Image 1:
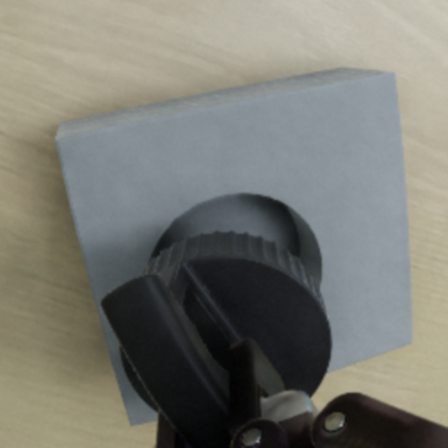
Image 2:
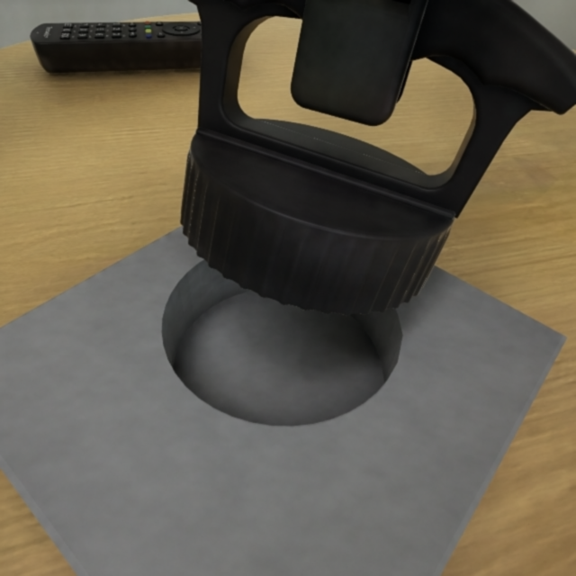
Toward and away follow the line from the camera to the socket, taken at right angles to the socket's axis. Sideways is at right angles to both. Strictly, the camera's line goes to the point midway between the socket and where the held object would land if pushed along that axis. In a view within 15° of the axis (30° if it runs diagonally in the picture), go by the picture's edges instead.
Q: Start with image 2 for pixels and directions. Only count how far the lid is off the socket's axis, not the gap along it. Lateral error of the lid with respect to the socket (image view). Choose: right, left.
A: Right
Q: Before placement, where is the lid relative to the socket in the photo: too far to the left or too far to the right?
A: It's too far to the right.
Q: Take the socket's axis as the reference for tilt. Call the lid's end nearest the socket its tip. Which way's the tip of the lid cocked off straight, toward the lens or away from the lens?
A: Toward
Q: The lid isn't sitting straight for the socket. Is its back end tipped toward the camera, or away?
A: Away
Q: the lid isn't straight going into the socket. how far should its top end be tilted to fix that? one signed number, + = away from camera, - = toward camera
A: -10.9°
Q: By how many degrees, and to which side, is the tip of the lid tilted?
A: 9.0° to the left
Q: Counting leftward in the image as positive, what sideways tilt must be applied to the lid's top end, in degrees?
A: 9.0°
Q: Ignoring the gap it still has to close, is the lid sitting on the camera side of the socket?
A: No
